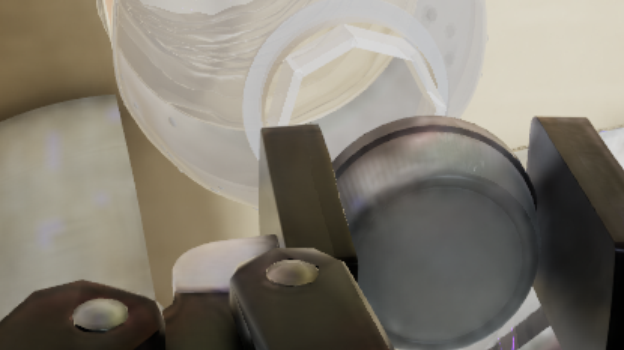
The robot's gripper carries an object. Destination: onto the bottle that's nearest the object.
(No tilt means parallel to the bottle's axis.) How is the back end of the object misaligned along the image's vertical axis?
Tilted down

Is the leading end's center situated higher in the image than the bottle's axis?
No

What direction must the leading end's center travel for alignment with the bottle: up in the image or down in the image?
Up

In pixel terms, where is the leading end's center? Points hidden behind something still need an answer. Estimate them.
x=421, y=223

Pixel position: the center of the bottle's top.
x=361, y=121

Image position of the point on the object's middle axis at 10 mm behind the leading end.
x=436, y=260

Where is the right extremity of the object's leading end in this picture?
x=536, y=220

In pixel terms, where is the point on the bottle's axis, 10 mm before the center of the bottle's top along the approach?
x=378, y=145

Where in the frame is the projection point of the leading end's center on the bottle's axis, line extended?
x=399, y=173

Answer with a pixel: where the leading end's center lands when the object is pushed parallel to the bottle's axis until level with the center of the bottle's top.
x=382, y=167
